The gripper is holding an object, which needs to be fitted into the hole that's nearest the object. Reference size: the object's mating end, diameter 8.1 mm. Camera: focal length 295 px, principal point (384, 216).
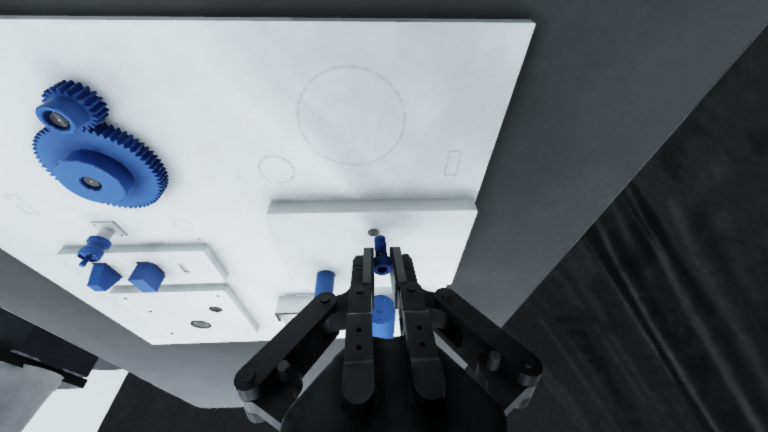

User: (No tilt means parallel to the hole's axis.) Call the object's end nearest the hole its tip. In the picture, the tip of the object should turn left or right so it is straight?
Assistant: right

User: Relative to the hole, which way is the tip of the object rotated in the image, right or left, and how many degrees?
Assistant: Left, 2 degrees

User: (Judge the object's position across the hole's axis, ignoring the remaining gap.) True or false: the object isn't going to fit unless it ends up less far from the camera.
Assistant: False

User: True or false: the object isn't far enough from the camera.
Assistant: True

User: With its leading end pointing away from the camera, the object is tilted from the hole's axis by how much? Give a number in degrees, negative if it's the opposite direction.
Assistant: 3

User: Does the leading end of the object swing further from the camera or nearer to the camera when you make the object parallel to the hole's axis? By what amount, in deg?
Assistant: nearer, 3°
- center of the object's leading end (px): (379, 238)
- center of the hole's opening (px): (373, 232)
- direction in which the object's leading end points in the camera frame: [-0.08, -0.69, 0.72]
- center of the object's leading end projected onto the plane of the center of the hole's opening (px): (379, 230)
